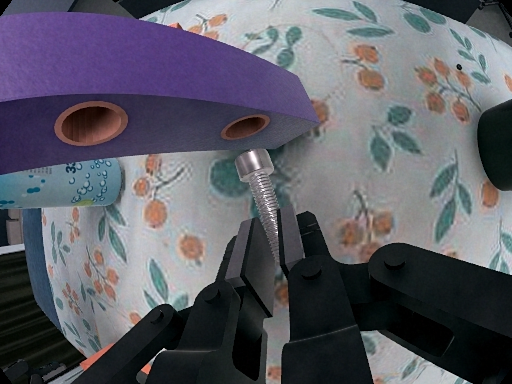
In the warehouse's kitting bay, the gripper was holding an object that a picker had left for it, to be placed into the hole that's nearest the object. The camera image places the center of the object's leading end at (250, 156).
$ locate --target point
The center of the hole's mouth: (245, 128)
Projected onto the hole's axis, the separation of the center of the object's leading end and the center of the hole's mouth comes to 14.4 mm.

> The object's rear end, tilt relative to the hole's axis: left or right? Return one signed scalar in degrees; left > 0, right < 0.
0
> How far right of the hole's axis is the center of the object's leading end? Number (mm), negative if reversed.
-2
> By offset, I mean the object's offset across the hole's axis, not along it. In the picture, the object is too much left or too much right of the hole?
Too much left
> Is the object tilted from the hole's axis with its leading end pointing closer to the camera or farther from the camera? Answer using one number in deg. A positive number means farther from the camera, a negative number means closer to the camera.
7
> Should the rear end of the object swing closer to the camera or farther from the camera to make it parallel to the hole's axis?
Farther
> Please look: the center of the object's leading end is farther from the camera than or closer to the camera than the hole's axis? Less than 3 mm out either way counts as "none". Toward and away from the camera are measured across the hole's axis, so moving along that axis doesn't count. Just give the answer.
none
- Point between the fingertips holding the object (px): (275, 239)
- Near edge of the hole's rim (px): (242, 119)
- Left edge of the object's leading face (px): (234, 162)
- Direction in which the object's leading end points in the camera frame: [-0.31, -0.93, 0.21]
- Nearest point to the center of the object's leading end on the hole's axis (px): (255, 154)
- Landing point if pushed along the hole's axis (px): (241, 130)
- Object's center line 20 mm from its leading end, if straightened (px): (264, 195)
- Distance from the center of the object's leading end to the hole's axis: 2 mm
